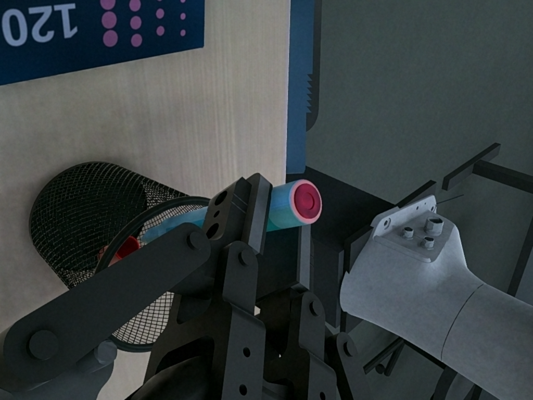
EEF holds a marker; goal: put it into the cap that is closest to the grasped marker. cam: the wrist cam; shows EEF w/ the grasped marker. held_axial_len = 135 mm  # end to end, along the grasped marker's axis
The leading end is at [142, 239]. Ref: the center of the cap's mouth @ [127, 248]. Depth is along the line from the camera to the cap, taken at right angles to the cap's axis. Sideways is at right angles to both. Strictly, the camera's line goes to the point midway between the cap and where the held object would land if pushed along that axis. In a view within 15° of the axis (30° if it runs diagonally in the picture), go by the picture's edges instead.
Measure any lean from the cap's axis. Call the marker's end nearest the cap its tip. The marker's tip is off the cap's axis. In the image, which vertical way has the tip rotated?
Up

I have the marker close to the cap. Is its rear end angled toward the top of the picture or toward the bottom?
Bottom

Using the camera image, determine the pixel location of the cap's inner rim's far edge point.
[137, 243]

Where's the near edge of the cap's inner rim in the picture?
[117, 252]

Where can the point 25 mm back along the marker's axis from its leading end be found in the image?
[163, 235]

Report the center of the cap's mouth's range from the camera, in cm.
29.5 cm

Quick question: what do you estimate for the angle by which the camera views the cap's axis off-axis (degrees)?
20°

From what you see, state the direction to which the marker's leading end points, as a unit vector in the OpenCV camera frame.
[-0.64, 0.17, 0.75]

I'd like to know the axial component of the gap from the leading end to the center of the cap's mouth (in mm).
28.4 mm

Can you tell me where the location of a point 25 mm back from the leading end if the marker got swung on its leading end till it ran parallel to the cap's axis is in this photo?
[159, 232]

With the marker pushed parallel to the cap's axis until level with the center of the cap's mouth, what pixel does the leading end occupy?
[127, 246]
